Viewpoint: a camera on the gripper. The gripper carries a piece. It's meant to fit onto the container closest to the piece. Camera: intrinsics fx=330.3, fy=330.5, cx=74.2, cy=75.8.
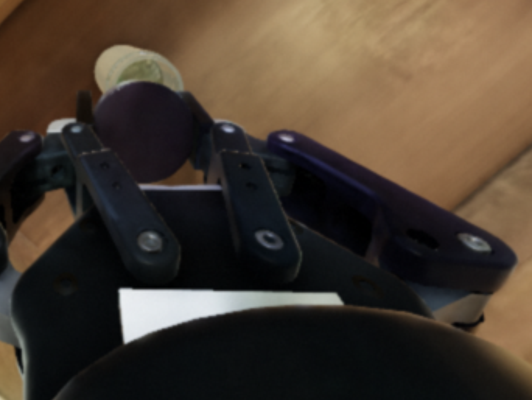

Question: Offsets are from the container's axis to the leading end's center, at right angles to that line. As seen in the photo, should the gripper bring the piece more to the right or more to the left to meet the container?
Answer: It should bring it more to the right.
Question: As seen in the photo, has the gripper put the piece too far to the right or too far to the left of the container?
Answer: It has put it too far to the left.
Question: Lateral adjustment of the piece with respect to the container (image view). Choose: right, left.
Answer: Right
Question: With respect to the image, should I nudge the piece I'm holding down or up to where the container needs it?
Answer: up
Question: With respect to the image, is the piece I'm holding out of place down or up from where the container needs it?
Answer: down
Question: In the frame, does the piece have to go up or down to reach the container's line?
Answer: It has to go up in the frame.
